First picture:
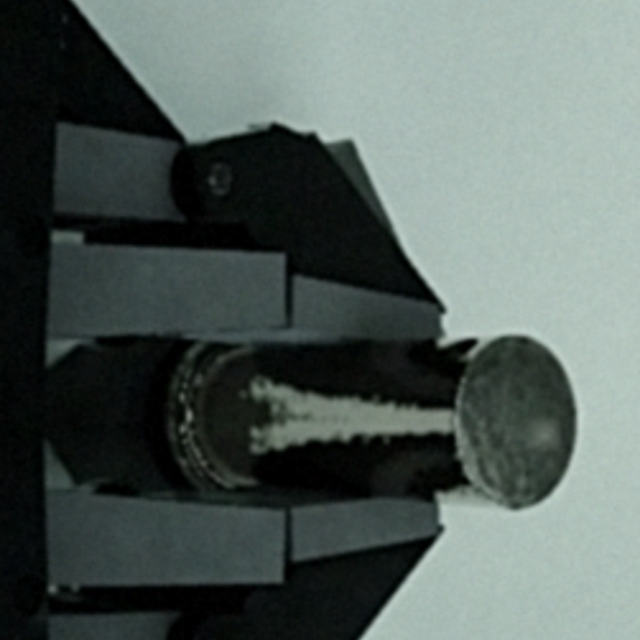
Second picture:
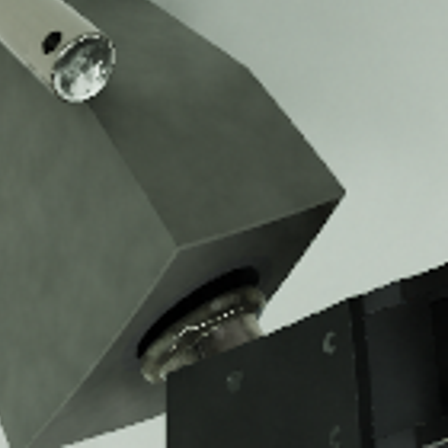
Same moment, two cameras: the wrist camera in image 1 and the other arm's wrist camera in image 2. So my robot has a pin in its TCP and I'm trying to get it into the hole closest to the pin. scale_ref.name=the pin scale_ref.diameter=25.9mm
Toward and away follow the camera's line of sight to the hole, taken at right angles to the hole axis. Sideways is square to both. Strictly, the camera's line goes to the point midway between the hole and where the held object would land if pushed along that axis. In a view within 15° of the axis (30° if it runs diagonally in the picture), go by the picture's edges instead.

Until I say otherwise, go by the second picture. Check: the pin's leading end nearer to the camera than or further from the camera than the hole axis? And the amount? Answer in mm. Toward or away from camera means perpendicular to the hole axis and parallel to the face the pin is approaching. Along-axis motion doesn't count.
Further, 0.5 mm
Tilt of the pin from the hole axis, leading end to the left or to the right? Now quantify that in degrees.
Right, 2 degrees
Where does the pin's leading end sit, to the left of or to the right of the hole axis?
Left
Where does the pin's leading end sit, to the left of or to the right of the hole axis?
Left
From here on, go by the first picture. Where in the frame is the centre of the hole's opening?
[222, 416]
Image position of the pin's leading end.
[232, 415]
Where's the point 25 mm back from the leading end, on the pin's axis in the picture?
[322, 417]
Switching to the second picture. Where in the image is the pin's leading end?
[198, 326]
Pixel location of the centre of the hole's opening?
[199, 316]
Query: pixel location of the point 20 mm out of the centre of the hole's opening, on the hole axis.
[244, 397]
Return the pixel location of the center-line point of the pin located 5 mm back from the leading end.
[209, 347]
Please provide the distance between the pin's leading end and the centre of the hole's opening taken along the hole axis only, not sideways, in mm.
1.6 mm
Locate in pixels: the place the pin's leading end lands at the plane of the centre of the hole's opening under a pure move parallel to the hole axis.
[195, 320]
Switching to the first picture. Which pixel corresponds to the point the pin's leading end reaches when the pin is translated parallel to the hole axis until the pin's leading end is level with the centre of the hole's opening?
[228, 414]
